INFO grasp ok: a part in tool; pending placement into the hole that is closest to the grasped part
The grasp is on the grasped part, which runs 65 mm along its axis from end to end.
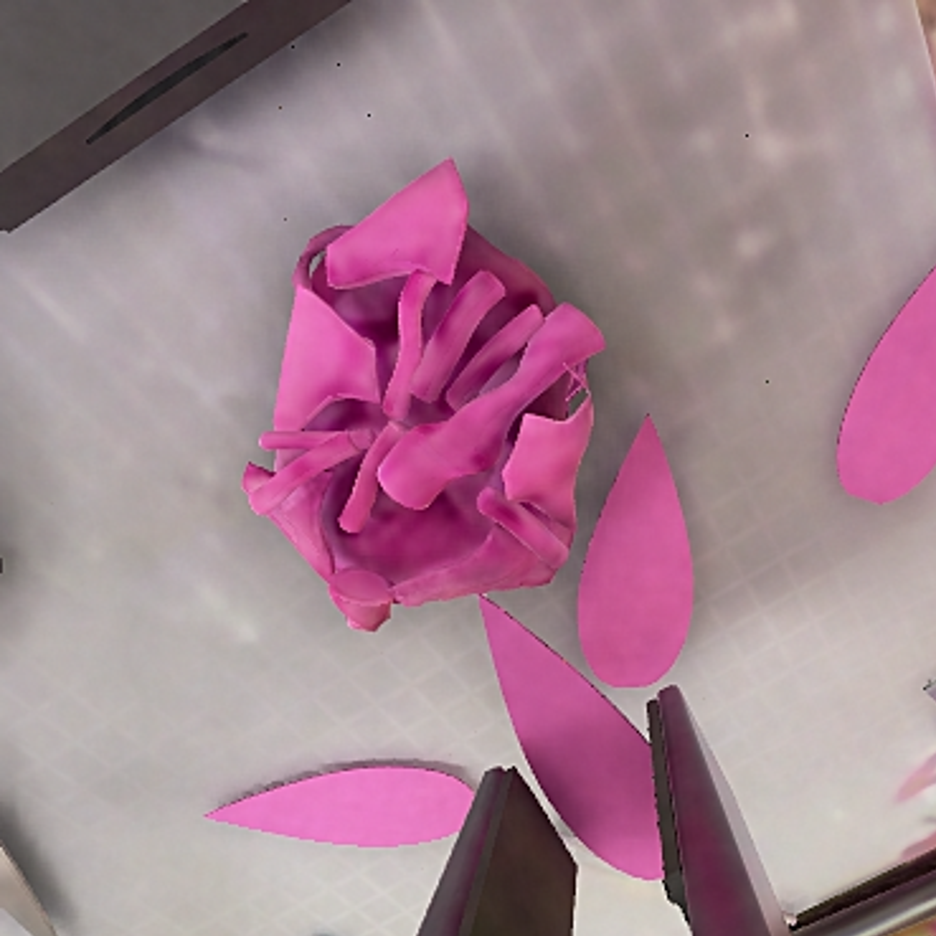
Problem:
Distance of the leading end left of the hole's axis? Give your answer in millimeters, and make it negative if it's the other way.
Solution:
-0.3
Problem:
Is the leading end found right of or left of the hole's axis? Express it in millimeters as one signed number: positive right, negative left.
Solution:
0.3
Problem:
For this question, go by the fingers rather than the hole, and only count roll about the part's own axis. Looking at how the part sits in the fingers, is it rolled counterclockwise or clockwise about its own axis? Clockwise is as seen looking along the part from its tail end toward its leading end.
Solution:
counterclockwise
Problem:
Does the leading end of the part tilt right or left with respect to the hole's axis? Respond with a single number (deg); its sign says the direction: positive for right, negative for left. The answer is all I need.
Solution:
-2
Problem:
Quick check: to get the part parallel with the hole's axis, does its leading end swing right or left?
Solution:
right
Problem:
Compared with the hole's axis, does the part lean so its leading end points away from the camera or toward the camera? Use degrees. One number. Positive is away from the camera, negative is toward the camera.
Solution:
-5
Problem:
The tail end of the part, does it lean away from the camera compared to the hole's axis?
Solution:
yes
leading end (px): (478, 593)
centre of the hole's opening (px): (162, 87)
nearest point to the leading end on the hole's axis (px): (477, 594)
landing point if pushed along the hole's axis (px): (166, 87)
